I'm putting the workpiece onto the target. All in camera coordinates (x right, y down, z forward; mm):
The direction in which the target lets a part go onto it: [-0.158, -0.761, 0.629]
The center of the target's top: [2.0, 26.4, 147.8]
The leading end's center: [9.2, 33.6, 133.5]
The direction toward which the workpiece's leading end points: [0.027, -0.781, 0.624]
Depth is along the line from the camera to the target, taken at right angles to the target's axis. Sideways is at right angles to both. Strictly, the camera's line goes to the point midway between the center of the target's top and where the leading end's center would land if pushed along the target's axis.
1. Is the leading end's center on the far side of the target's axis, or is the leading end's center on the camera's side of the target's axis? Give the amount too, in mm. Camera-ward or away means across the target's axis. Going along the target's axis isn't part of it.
5.8 mm to the camera's side
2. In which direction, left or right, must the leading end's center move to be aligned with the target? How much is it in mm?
5.5 mm left
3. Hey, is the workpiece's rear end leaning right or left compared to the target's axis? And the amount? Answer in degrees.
11 degrees left
